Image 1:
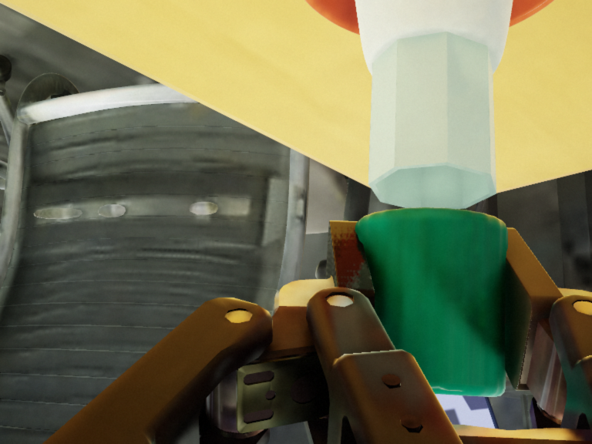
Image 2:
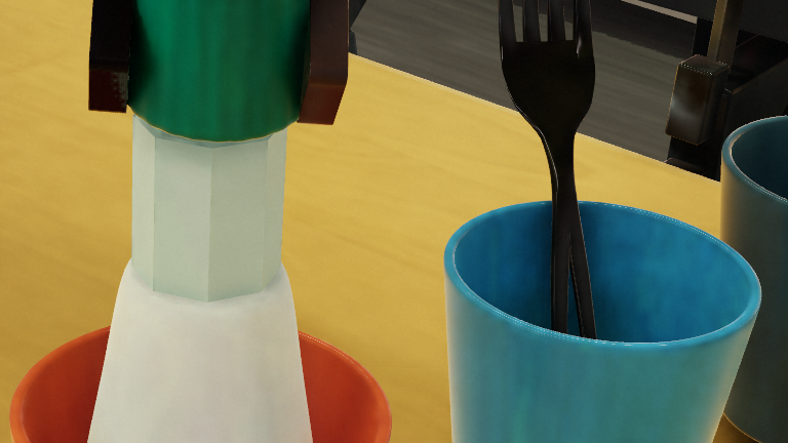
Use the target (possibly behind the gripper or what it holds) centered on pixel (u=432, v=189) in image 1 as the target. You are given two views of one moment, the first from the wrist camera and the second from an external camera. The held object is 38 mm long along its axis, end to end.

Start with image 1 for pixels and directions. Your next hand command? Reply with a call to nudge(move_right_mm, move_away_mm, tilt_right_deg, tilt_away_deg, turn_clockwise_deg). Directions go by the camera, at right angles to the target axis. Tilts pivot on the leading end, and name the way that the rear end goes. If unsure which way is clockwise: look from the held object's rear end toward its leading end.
nudge(0.5, -5.6, 1, -7, 0)
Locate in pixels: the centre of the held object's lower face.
(430, 223)
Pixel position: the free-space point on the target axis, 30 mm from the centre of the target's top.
(432, 319)
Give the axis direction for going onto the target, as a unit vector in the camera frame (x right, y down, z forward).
[0.06, -0.94, 0.34]
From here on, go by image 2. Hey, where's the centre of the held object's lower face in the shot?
(215, 98)
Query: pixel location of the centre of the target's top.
(210, 116)
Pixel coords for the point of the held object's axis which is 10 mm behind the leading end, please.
(218, 50)
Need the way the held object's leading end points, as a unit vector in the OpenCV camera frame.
[-0.10, 0.83, 0.55]
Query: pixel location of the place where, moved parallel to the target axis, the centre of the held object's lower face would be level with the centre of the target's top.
(214, 128)
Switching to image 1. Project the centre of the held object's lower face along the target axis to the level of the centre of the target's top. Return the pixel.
(429, 198)
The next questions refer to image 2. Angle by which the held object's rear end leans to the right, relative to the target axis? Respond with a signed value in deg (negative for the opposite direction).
1
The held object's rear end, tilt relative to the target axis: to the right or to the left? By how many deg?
1° right
